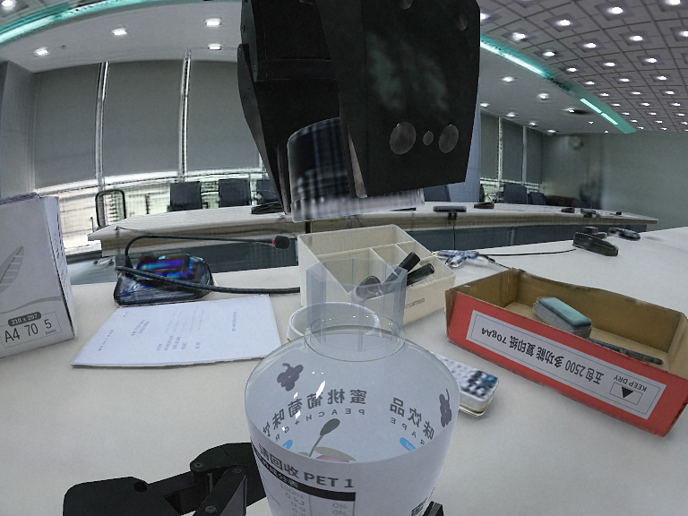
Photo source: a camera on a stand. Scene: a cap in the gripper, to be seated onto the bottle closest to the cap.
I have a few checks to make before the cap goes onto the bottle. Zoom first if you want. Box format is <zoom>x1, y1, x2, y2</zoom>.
<zoom>250, 140, 430, 320</zoom>
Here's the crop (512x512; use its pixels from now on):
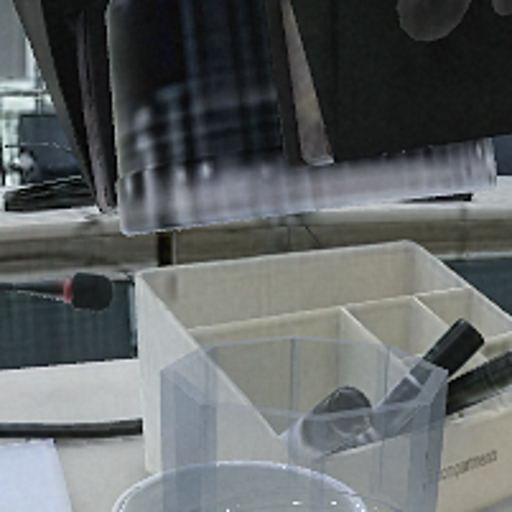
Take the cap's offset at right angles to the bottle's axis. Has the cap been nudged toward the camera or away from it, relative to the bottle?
Toward it
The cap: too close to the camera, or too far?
Too close
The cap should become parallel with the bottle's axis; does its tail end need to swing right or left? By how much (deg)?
8° right
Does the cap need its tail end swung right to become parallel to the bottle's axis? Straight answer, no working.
yes
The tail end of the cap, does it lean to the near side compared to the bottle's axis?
no
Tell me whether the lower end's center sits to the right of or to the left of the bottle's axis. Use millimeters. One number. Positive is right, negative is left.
0.0
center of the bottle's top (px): (307, 369)
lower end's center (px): (310, 211)
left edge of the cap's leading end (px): (126, 236)
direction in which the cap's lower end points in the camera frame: [0.13, 0.98, 0.13]
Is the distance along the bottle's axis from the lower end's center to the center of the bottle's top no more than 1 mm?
no
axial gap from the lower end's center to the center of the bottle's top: 14.7 mm
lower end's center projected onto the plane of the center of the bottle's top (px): (307, 376)
